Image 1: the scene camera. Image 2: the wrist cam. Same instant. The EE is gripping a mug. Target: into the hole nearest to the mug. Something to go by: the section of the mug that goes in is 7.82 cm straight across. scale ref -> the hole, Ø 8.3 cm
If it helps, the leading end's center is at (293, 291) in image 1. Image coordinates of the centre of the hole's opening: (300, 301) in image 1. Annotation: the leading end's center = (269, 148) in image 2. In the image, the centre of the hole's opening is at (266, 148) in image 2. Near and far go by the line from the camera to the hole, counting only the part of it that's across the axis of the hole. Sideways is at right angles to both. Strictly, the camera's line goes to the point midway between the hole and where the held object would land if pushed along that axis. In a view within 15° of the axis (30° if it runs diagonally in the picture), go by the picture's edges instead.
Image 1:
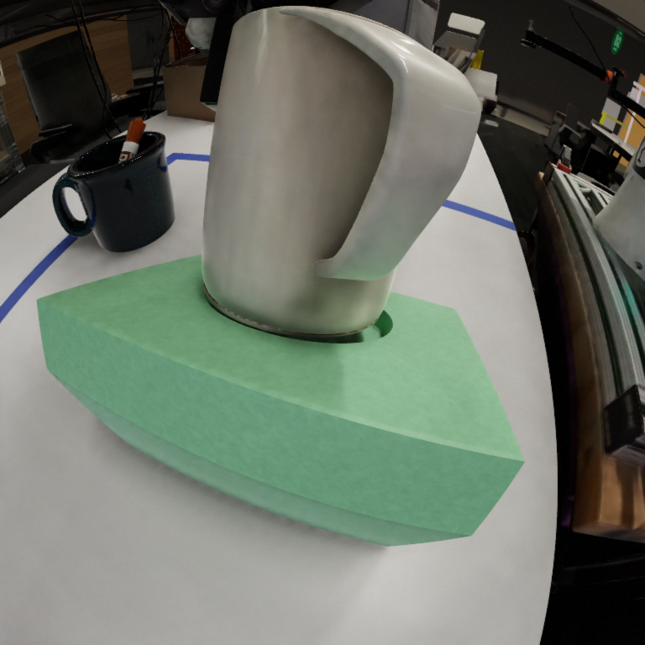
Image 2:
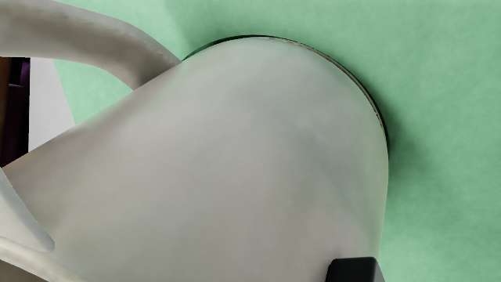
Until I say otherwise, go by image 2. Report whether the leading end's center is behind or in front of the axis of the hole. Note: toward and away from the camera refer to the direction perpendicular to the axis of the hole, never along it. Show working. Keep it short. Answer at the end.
Image 2: leading end at (269, 148), hole at (266, 148)
Image 1: leading end at (293, 291), hole at (300, 301)
Let g be the gap along the axis, d the offset away from image 2's camera, and s the offset to the right in image 2
s ≈ 1.1 mm
In image 2 it looks -0.7 mm out along the axis: 0.62 g + 0.79 d = -0.7
In image 1 it looks 3.6 mm out along the axis: 0.95 g + 0.23 d + 0.19 s = 3.6
Solving: g = 4.7 mm, d = -4.6 mm
So: in front
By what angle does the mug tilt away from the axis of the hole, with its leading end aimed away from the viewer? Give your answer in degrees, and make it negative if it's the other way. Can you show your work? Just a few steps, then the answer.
If it were straight, the mug would be seen about 38° from end-on
It's seen about 33° from end-on
Its tail end leans 38 - 33 = 5° toward the viewer, so its leading end points away from the viewer
So: 5
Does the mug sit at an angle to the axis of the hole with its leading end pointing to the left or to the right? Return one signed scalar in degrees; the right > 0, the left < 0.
4
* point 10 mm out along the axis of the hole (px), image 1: (304, 279)
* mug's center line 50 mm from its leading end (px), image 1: (314, 174)
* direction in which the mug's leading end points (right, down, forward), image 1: [-0.18, 0.87, 0.45]
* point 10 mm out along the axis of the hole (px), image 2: (257, 165)
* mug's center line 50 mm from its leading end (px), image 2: (208, 240)
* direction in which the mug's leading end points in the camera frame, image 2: [0.34, -0.44, 0.83]
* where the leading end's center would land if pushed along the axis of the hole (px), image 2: (273, 141)
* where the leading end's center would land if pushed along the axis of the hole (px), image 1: (292, 301)
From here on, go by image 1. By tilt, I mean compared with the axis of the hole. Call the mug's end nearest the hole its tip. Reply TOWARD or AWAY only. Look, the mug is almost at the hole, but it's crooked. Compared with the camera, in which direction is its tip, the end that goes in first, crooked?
AWAY
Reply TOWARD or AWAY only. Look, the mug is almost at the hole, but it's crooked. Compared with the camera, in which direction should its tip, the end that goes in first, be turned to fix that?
TOWARD
